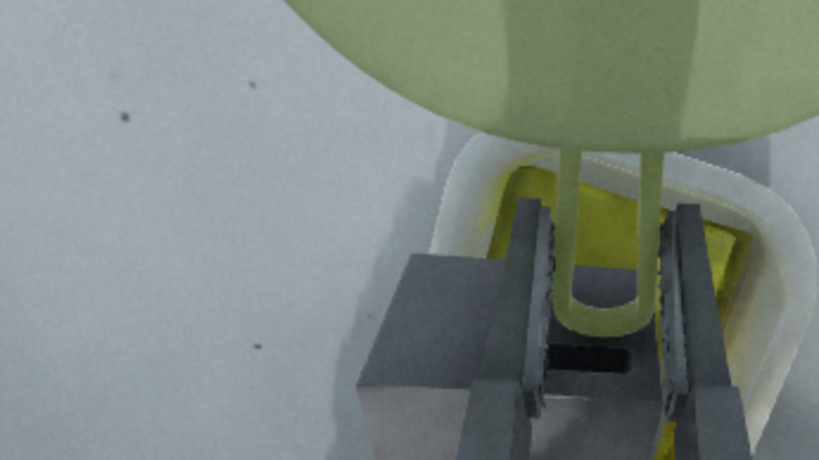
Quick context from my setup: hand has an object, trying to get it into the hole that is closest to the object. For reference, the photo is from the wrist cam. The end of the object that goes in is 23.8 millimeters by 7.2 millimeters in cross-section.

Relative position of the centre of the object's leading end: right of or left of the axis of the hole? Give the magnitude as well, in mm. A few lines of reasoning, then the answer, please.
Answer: Leading end at (602, 328), hole at (579, 357)
Gap along the axis ≈ 1.8 mm
Pushed straight in, it lands at (602, 333)
Its miss has a component of 19.9 px right
Scale that way ≈ 4.22 px/mm
Offset = 19.9 / 4.22 = 4.7 mm
=> 4.7 mm right
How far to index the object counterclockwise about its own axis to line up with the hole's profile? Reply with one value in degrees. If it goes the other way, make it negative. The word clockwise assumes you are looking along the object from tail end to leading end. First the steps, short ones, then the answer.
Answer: Across its leading end, its midline runs from (578, 327) to (627, 329)
Matched to the hole, that would run from (578, 327) to (627, 328)
So it's rolled about 1° clockwise
=> 1
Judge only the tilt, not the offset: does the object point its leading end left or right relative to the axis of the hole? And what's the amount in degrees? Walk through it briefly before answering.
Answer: Leading end at (602, 328)
50 mm back along its center line: (610, 153)
If it were straight, that would be at (628, 141)
The difference has a component of 17.0 px left
At about 5.43 px/mm, that's 17.0 / 5.43 = 3.1 mm
Its tail end leans asin(3.1 / 50) = 4° that way, so its leading end points right
=> 4° right
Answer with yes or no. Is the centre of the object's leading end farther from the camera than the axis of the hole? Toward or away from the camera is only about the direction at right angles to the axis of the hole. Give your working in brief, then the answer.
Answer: Leading end at (602, 328), hole at (579, 357)
Gap along the axis ≈ 1.8 mm
Pushed straight in, it lands at (602, 333)
Its miss has a component of 26.8 px farther from the camera
Scale that way ≈ 3.11 px/mm
Offset = 26.8 / 3.11 = 8.6 mm
=> yes
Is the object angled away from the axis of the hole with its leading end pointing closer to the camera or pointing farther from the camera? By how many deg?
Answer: 6° farther
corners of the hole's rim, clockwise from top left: (527, 342), (630, 348), (632, 374), (524, 367)
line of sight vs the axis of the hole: 42°
